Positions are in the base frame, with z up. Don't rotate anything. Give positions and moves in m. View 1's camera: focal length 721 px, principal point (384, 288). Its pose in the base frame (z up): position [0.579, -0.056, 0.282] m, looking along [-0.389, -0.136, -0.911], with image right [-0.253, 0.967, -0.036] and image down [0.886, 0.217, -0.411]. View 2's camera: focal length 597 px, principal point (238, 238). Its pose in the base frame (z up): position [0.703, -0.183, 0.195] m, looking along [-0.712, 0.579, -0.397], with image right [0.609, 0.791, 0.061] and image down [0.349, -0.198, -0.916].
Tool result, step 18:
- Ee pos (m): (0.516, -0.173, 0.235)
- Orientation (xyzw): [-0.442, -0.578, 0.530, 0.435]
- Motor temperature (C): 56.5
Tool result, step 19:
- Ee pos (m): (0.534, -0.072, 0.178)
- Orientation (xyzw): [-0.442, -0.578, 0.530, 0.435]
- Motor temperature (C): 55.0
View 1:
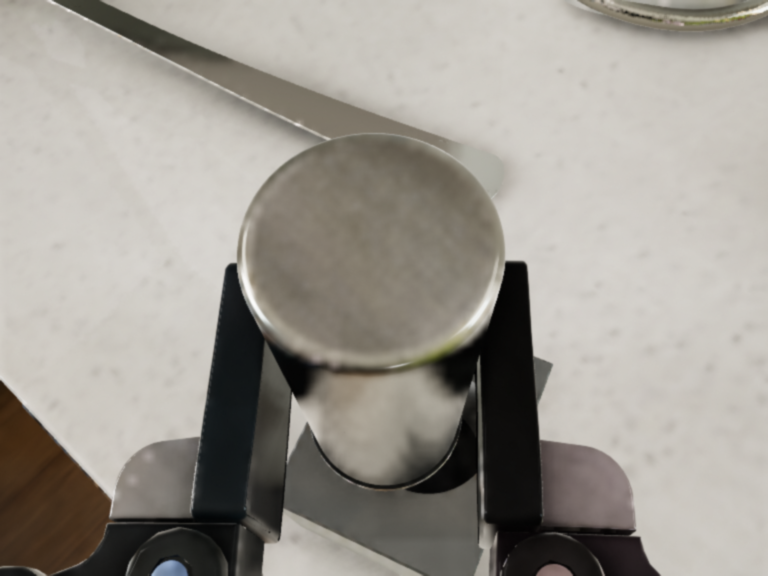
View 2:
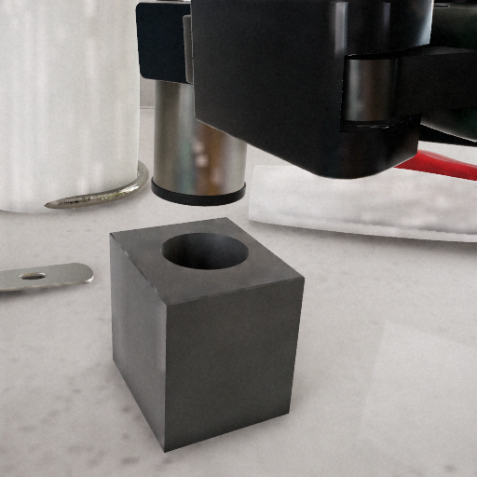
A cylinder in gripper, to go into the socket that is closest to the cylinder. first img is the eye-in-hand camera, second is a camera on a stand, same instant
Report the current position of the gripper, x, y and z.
(0.534, -0.072, 0.178)

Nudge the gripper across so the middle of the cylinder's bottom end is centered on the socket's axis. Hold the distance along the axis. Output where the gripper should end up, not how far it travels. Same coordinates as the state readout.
(0.528, -0.064, 0.178)

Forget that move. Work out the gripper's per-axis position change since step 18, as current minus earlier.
(0.018, 0.101, -0.057)
